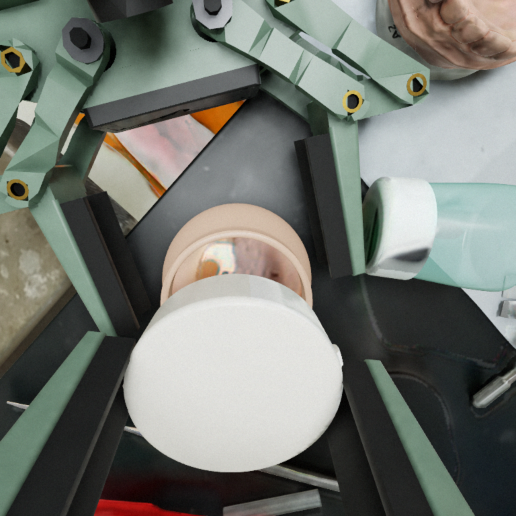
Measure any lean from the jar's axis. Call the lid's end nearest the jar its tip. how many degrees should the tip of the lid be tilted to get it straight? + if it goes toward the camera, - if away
-9°

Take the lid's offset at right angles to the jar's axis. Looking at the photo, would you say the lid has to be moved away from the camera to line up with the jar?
No

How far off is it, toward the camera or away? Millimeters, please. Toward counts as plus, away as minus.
-13.9 mm
